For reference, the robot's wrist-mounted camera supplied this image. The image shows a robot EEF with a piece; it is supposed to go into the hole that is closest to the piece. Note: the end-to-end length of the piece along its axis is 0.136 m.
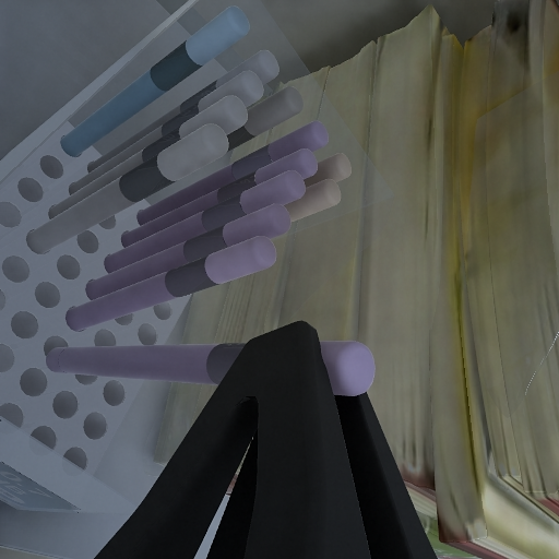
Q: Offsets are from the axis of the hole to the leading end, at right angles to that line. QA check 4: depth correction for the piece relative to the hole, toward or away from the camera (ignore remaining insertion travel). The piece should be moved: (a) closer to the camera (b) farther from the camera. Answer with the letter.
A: b

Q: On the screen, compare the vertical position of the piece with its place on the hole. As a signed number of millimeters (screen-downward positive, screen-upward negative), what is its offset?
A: +4 mm

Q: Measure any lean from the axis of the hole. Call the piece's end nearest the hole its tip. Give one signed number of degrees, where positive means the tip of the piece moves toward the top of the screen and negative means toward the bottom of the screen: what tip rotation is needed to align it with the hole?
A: -6

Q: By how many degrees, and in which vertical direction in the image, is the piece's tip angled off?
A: 6° up

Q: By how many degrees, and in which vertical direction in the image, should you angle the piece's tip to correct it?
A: 6° down

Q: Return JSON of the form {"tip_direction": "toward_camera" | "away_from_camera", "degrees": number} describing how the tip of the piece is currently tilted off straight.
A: {"tip_direction": "away_from_camera", "degrees": 10}

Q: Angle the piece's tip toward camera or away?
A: toward
